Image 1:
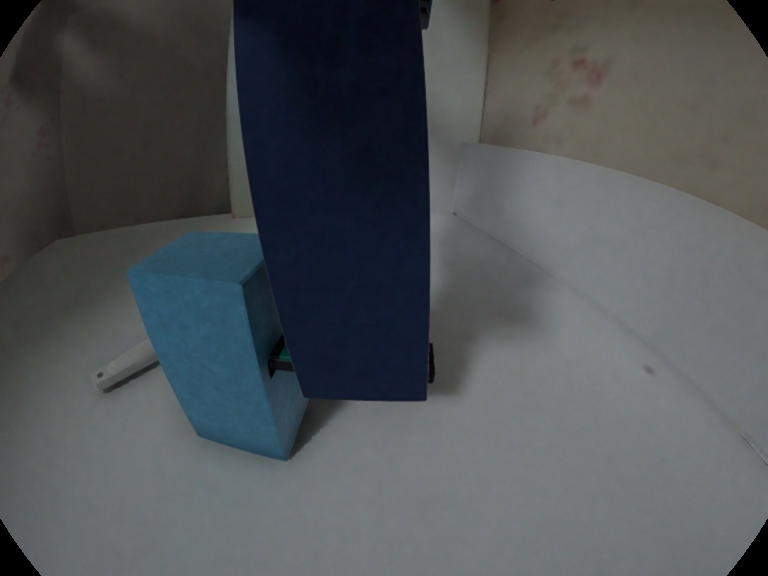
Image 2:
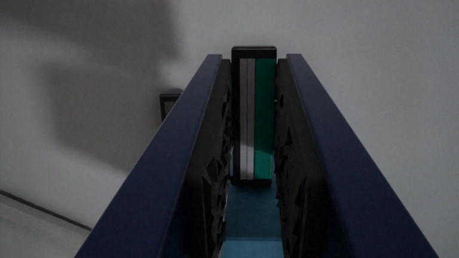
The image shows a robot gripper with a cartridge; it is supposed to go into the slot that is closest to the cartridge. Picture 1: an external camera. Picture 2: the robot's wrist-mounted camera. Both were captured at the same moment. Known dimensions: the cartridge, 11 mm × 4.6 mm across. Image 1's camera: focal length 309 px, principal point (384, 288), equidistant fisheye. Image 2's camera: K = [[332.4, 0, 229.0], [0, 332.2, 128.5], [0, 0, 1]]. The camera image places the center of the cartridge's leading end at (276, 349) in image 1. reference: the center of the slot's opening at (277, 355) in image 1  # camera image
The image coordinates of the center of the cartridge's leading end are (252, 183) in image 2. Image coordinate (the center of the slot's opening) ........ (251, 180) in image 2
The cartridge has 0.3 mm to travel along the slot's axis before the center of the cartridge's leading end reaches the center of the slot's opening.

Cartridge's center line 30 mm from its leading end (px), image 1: (398, 360)
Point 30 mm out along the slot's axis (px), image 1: (395, 371)
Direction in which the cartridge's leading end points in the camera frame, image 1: [-1.00, -0.06, 0.06]
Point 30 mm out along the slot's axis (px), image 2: (253, 78)
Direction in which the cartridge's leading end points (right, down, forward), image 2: [0.02, 0.92, 0.38]
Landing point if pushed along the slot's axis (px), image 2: (252, 184)
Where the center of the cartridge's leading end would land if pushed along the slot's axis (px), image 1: (275, 349)
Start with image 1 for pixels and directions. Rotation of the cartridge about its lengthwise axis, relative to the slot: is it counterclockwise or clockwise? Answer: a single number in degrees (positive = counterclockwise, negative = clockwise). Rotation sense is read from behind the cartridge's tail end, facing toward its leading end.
-2
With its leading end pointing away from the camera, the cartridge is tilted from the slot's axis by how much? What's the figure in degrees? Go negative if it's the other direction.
1
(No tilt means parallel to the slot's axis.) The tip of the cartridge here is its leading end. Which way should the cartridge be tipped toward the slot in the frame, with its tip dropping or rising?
rising
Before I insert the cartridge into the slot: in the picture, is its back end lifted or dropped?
Lifted
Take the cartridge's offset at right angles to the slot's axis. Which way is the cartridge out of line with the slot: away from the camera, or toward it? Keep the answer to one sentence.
It is out of line toward the camera.
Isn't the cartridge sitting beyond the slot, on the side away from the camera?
No
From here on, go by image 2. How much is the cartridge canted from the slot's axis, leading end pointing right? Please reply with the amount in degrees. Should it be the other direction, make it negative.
0
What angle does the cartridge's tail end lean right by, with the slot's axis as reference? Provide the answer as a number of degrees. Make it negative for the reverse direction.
0
